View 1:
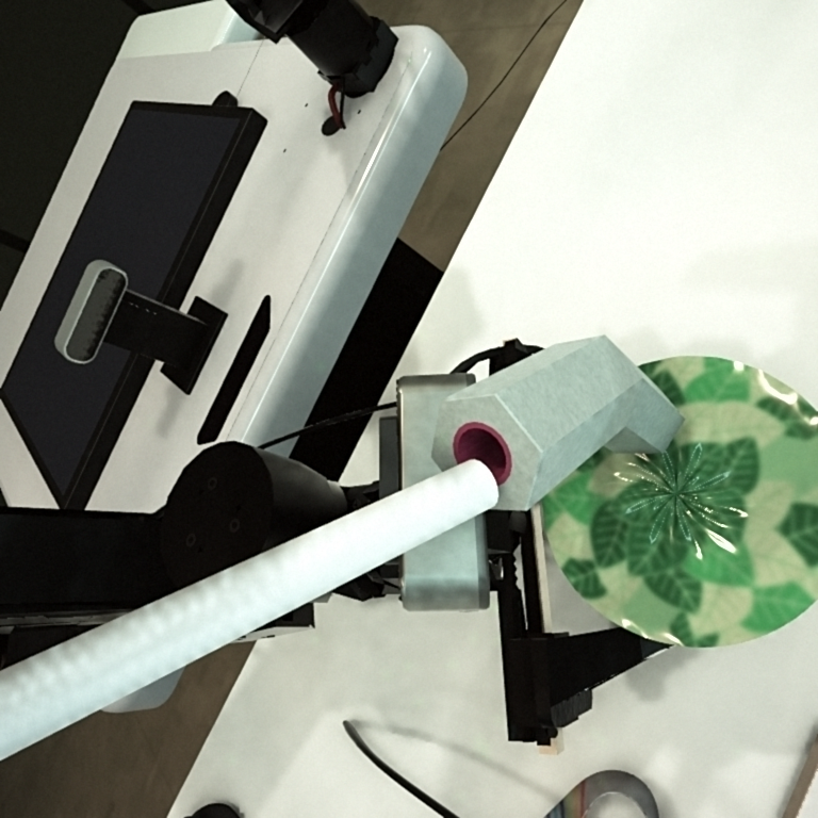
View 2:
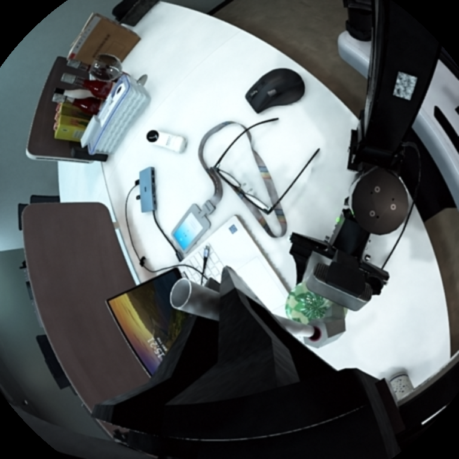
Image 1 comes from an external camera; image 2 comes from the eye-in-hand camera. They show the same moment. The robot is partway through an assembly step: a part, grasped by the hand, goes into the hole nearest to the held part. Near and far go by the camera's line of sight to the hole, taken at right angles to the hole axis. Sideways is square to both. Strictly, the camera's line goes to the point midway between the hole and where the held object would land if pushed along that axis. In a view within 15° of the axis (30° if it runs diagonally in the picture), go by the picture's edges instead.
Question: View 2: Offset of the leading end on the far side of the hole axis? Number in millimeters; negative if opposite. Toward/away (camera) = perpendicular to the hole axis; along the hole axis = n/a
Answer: +3.3
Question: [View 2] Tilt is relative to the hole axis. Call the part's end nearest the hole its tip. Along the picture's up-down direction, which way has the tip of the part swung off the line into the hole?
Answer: Downward
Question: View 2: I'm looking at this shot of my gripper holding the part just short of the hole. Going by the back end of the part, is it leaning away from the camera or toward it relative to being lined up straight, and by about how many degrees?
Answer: Toward the camera, 13.6°
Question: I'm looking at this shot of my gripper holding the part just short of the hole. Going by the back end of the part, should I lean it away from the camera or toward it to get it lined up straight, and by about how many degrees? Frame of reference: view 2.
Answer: Away from the camera, 13.6°
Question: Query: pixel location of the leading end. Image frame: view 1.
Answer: (480, 483)
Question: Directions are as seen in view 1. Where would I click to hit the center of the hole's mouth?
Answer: (481, 455)
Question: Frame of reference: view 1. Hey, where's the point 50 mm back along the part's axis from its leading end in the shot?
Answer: (268, 585)
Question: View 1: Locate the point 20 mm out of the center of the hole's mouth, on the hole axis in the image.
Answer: (425, 491)
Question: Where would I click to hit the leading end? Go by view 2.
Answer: (309, 331)
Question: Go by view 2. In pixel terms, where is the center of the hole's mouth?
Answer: (314, 334)
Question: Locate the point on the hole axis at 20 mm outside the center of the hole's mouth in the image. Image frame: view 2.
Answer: (304, 336)
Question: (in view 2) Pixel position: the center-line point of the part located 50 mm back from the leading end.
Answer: (291, 327)
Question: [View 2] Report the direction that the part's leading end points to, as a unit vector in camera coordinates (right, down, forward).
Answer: [0.61, 0.50, 0.62]
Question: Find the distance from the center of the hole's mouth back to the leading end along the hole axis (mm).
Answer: 3.9 mm
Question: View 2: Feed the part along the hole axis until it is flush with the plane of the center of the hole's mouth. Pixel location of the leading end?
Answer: (310, 330)
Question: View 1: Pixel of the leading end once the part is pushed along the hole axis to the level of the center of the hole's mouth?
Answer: (489, 476)
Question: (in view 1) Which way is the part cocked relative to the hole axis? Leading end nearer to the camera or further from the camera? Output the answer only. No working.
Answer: nearer
